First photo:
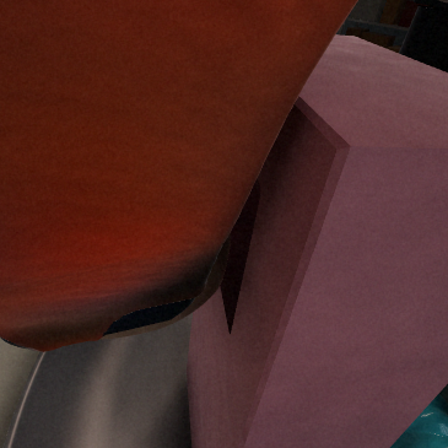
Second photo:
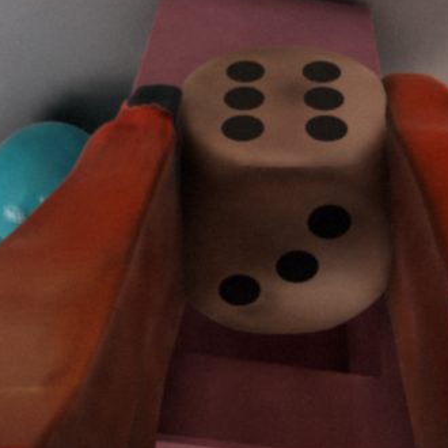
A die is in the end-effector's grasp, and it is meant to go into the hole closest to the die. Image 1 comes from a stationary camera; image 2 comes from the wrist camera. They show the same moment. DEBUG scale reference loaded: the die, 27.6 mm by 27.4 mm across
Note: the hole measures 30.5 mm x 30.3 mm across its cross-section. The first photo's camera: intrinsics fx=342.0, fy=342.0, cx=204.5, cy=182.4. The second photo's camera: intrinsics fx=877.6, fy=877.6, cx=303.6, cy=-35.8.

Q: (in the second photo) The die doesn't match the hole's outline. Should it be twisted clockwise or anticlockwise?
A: clockwise
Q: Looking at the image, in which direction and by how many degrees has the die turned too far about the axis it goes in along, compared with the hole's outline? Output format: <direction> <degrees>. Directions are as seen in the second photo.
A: counterclockwise 2
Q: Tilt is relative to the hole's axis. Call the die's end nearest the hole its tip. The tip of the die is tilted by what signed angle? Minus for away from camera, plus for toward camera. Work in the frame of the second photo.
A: -4°
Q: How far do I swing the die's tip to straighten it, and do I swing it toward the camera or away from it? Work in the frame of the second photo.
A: 4°, toward the camera
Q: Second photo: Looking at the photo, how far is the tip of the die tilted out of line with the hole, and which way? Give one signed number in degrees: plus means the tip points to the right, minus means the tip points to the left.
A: 9°
